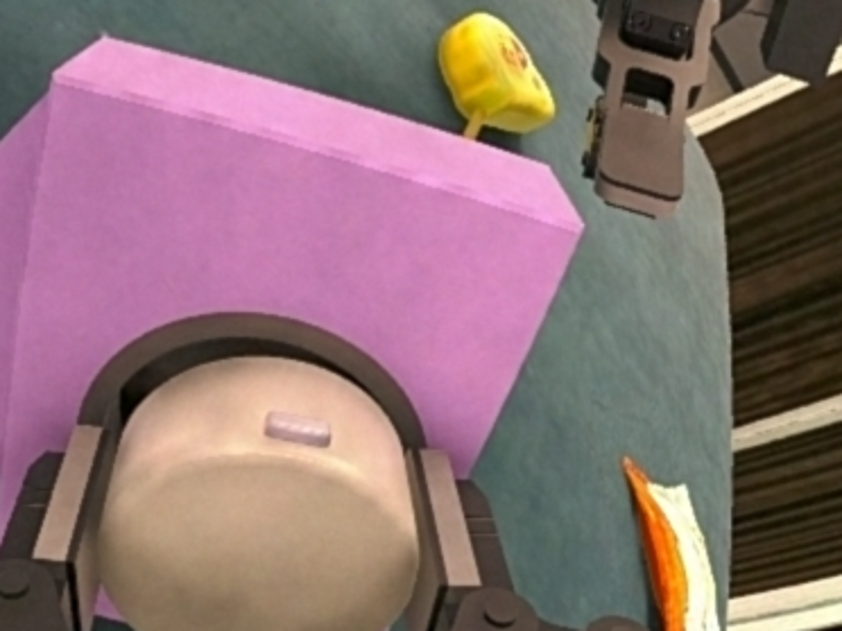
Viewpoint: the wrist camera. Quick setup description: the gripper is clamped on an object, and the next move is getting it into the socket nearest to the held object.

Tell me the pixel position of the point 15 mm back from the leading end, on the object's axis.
(258, 531)
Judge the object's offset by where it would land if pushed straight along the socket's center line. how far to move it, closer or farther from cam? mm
farther, 1.3 mm
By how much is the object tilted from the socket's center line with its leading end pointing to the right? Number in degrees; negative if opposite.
-4
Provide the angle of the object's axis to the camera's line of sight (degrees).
40
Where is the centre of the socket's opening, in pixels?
(248, 469)
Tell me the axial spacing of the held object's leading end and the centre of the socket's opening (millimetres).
3.4
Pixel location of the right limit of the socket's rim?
(398, 492)
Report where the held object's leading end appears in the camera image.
(260, 477)
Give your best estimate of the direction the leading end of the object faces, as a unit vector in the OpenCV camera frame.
[-0.02, -0.50, 0.87]
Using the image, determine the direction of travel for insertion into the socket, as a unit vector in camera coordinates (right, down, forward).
[0.06, -0.48, 0.88]
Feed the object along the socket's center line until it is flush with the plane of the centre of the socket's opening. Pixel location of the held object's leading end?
(261, 466)
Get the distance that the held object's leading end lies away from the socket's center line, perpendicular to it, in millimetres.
2.7
